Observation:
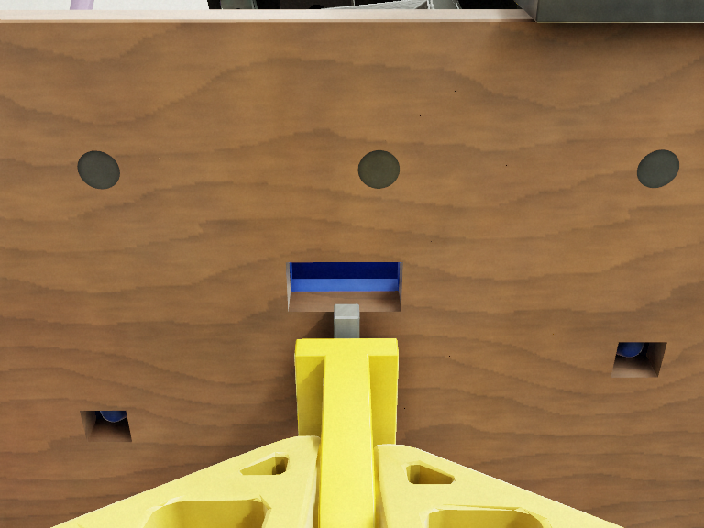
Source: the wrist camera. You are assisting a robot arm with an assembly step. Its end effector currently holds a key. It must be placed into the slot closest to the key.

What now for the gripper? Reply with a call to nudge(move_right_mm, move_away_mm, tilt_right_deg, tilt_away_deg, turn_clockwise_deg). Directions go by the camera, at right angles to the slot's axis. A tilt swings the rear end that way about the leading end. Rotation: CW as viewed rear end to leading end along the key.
nudge(-0.4, -10.6, 0, 1, 0)
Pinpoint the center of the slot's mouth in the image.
x=344, y=287
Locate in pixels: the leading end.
x=346, y=344
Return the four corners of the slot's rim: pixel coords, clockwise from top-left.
x=286, y=263, x=402, y=262, x=400, y=310, x=288, y=310
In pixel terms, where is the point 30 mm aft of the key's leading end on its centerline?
x=347, y=482
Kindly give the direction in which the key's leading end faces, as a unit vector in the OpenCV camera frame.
[-0.01, -0.50, 0.86]
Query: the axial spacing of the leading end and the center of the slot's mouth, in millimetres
0.7 mm
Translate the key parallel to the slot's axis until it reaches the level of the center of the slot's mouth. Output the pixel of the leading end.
x=346, y=341
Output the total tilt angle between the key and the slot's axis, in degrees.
1 degree
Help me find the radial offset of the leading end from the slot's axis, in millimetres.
10.6 mm
